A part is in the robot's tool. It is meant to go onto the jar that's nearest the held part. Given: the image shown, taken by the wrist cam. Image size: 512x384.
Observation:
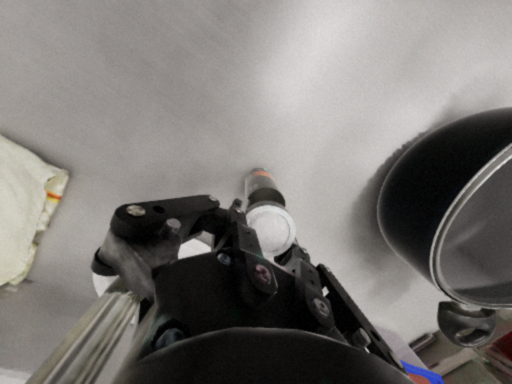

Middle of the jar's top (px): [265, 206]
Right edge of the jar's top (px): [285, 201]
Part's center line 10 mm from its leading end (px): [267, 230]
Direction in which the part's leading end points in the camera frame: [0.01, -0.22, 0.97]
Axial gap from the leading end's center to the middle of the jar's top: 36.8 mm
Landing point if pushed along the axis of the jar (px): [262, 205]
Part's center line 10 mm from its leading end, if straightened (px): [268, 232]
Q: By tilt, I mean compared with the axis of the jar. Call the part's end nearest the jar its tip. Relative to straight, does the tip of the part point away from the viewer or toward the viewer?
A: away
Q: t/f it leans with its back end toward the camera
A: true
